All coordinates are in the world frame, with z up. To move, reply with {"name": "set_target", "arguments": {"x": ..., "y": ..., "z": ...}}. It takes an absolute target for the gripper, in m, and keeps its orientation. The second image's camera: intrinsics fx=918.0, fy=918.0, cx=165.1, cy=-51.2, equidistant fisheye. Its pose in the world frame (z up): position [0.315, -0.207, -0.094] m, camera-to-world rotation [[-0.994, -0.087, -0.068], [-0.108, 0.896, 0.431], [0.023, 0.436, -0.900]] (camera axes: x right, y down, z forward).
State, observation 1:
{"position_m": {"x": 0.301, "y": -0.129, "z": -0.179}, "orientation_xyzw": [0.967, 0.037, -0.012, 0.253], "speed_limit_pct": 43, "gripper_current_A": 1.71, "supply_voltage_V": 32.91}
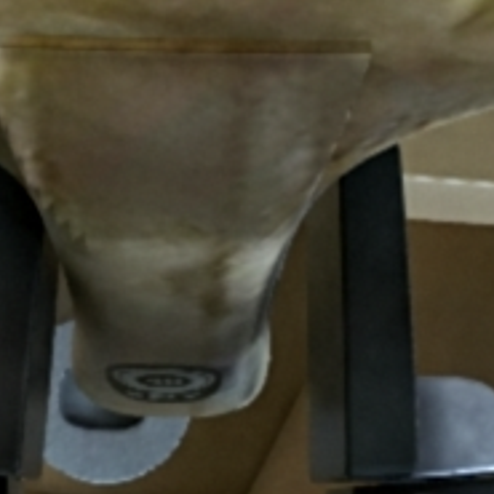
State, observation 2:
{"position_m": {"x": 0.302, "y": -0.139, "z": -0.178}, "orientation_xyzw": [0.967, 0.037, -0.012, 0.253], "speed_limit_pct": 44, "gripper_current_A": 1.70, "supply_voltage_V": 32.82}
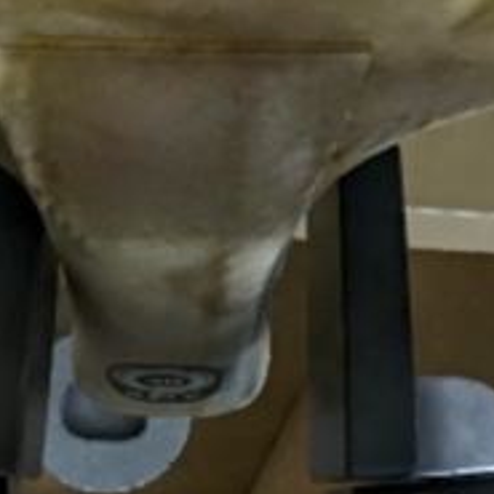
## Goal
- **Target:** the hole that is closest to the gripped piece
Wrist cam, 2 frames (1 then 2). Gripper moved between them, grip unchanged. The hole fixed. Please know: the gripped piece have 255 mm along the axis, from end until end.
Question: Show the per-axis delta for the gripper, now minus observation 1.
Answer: {"x": 0.001, "y": -0.010, "z": 0.001}
